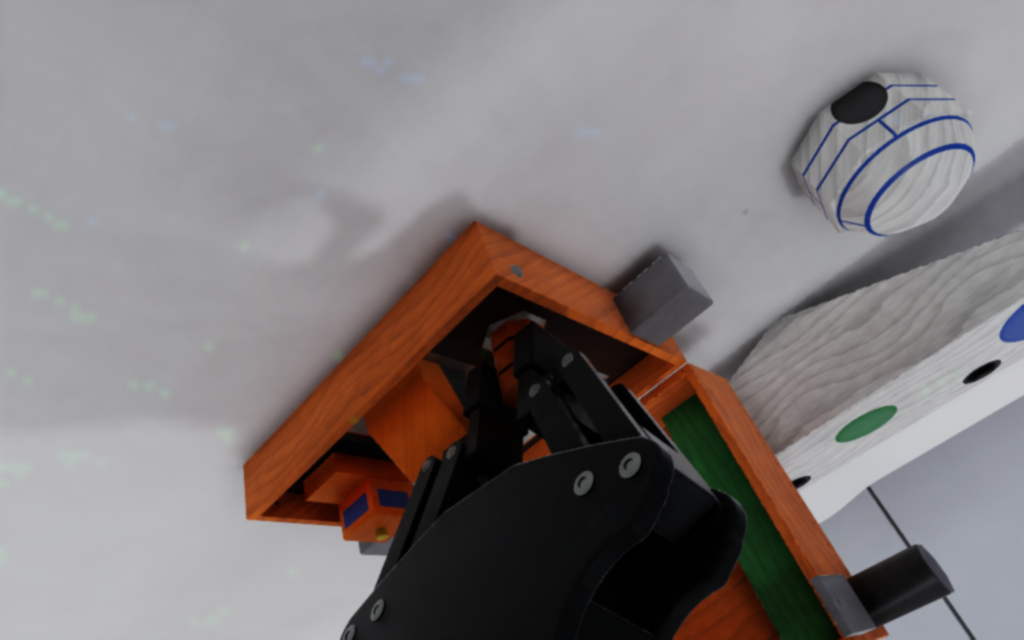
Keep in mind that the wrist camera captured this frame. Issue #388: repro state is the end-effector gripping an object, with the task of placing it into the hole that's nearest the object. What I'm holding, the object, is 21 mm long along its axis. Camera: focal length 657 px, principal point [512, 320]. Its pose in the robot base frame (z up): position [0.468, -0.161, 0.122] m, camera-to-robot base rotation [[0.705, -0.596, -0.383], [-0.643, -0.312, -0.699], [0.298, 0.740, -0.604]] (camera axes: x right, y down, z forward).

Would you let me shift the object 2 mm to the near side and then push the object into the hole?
Not yet. That move goes the wrong way. Tilt the object's tail end 6° right and 3° to the far side, pivoting on its leading end. Shift the object 2 mm to the far side. Then push it straight in.
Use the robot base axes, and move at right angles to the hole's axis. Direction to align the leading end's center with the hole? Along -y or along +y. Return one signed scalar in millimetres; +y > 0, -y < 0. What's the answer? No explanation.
-1
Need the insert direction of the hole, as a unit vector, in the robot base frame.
[0.00, 0.00, -1.00]
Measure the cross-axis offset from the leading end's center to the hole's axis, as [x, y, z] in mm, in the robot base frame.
[-1.3, -1.3, 0.0]
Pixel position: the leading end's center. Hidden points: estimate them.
[516, 335]
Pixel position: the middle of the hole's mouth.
[514, 335]
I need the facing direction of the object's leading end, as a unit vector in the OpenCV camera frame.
[-0.18, -0.75, 0.64]
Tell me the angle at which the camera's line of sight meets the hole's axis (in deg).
54°
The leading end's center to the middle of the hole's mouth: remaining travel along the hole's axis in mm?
2 mm
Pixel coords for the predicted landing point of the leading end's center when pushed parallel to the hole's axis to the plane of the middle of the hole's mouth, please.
[514, 331]
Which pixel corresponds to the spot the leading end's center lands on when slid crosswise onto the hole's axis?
[516, 339]
